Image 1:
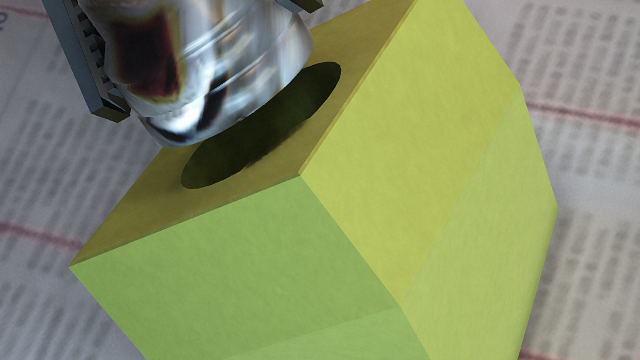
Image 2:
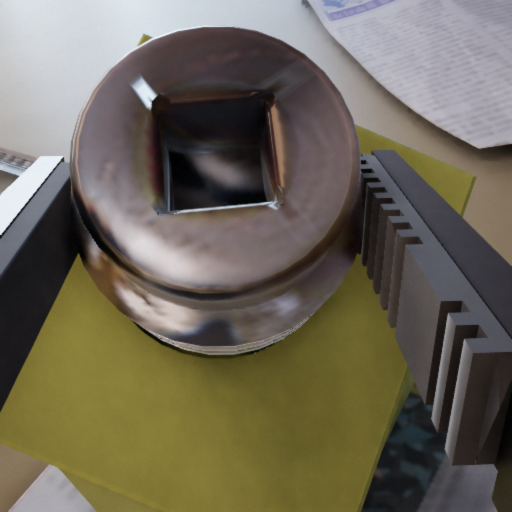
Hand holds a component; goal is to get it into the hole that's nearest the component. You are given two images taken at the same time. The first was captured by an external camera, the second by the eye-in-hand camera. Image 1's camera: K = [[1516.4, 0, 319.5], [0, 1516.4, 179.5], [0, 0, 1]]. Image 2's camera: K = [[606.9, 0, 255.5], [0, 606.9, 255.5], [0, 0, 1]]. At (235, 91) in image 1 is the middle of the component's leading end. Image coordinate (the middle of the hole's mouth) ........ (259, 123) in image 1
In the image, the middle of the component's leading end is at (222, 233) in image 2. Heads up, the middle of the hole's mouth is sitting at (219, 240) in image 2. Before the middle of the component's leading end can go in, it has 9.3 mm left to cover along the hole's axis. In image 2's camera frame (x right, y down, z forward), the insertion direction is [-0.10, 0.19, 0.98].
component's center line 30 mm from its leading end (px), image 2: (217, 175)
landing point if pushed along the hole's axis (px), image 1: (259, 122)
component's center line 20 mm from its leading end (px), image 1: (186, 19)
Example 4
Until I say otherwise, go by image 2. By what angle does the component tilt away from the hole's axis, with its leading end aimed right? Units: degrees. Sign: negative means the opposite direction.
3
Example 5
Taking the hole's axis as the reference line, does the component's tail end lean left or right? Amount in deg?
left, 3 degrees
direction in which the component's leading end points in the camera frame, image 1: [0.52, 0.77, 0.36]
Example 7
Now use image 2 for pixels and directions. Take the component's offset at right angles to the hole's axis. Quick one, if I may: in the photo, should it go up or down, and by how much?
Up, 0.8 mm
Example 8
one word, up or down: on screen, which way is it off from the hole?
down
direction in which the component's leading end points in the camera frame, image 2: [-0.03, 0.22, 0.98]
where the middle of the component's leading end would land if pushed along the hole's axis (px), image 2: (220, 244)
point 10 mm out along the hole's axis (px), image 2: (221, 228)
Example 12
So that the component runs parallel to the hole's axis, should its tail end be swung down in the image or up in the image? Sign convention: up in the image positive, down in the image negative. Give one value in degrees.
-1
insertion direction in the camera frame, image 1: [0.57, 0.75, 0.32]
